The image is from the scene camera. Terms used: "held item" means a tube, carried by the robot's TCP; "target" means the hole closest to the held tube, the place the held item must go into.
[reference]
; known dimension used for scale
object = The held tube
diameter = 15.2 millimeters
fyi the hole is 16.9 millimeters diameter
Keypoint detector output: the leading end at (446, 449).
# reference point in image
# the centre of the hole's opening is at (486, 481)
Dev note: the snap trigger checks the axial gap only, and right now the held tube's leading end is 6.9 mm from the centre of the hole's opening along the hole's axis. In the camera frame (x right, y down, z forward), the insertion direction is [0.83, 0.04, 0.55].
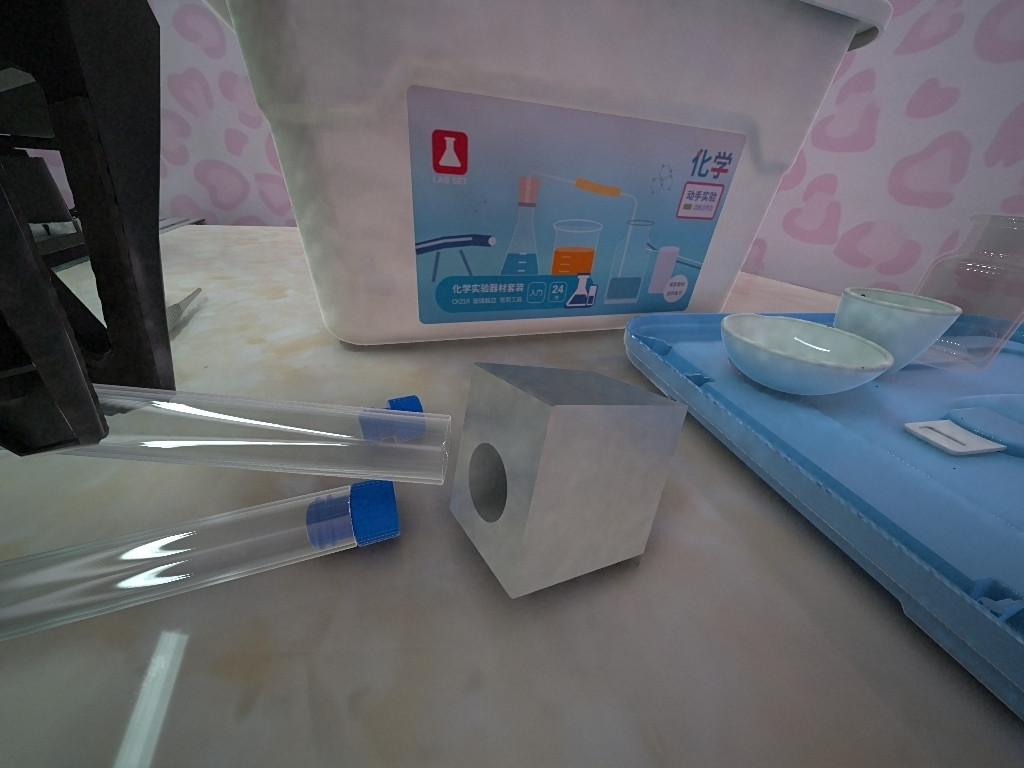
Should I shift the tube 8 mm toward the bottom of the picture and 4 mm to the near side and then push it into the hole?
No. Tilt the tube's rear end 10° toward the bottom of the picture and 27° to the near side, pivoting on its leading end. Then make that move, and push it straight in.
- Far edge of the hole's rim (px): (468, 482)
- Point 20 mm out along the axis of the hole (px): (393, 493)
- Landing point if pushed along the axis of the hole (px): (474, 447)
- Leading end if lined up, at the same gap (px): (457, 485)
